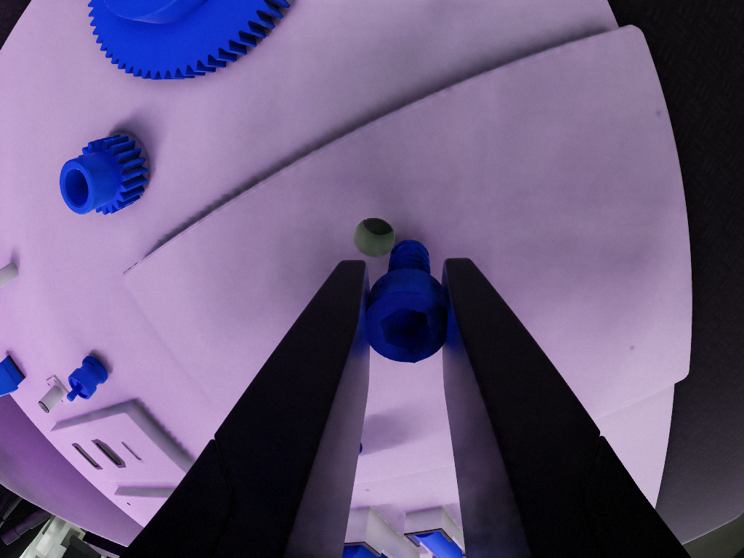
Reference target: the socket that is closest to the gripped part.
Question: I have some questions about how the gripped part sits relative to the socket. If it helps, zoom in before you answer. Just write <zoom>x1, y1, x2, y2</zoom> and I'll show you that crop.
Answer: <zoom>310, 190, 480, 360</zoom>
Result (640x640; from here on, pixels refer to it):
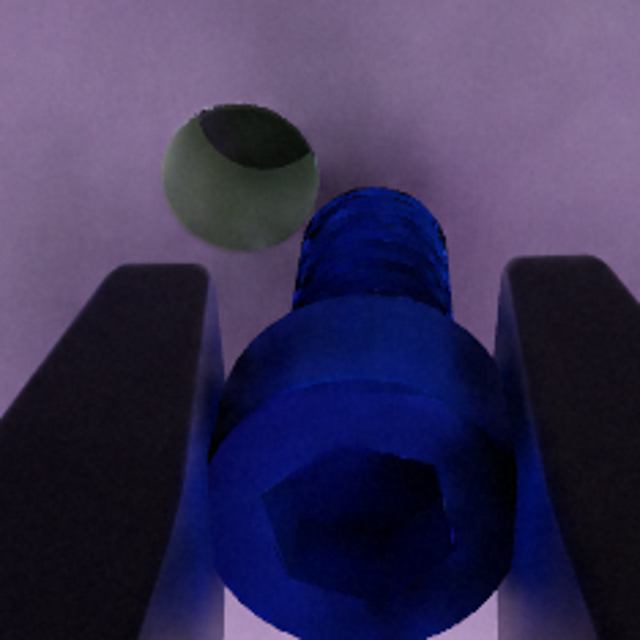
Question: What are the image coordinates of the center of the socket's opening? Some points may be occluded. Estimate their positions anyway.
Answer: [239, 179]
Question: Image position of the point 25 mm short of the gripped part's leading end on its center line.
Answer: [355, 489]
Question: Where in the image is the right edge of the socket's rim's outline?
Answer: [316, 193]
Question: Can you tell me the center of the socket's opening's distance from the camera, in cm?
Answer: 8.3 cm
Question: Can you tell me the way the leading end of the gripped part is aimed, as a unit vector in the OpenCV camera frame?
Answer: [0.12, -0.44, 0.89]
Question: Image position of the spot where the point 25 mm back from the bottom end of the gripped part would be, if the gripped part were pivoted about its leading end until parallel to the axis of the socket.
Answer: [358, 495]
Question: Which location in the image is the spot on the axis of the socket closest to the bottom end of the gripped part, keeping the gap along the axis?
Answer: [233, 198]
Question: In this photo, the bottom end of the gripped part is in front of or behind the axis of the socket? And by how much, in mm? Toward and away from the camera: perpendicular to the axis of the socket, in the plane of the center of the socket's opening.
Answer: behind, 1.7 mm
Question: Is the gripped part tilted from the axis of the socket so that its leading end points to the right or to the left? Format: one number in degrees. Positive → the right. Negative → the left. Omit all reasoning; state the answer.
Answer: 0
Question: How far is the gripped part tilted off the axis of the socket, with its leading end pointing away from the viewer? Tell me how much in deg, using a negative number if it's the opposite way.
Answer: 1
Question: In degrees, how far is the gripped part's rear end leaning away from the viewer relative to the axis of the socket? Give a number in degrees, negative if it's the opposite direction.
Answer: -1
